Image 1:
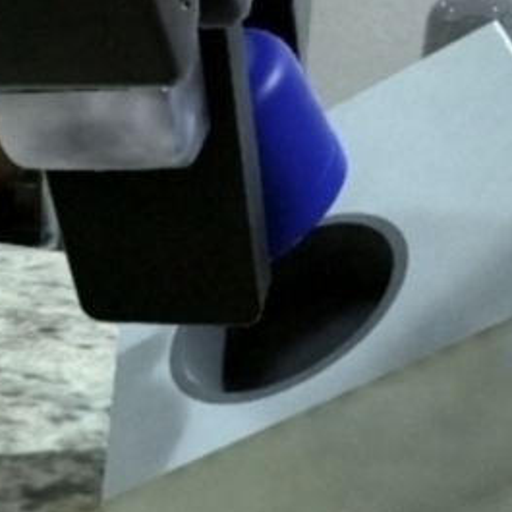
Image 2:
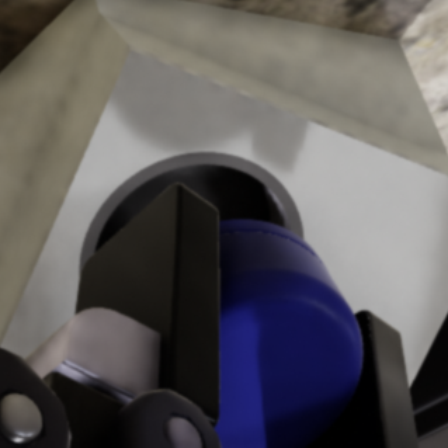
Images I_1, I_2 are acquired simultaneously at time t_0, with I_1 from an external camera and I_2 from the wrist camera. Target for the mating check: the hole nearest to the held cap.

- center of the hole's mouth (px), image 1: x=283, y=303
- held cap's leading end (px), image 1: x=235, y=209
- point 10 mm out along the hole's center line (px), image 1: x=246, y=248
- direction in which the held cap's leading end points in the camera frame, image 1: [0.46, 0.70, 0.55]
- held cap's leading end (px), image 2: x=229, y=313
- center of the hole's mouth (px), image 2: x=196, y=260
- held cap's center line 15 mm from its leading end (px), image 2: x=254, y=369
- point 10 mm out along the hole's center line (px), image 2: x=214, y=288
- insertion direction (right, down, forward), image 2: [-0.39, -0.33, 0.86]
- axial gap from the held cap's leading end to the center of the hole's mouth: 14.9 mm
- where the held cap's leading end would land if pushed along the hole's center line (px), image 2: x=201, y=270
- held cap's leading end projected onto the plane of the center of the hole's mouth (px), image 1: x=291, y=292
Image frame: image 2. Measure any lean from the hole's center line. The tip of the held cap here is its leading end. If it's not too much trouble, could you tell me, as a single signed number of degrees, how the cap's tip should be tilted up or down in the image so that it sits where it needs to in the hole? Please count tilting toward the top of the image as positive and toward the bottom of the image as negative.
-3°
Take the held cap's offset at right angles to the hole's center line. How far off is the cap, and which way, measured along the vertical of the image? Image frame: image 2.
1.9 mm toward the bottom
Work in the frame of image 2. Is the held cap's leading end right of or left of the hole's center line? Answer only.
right
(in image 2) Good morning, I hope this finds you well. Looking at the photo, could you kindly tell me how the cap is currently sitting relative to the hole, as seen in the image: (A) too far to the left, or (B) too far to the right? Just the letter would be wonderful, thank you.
B
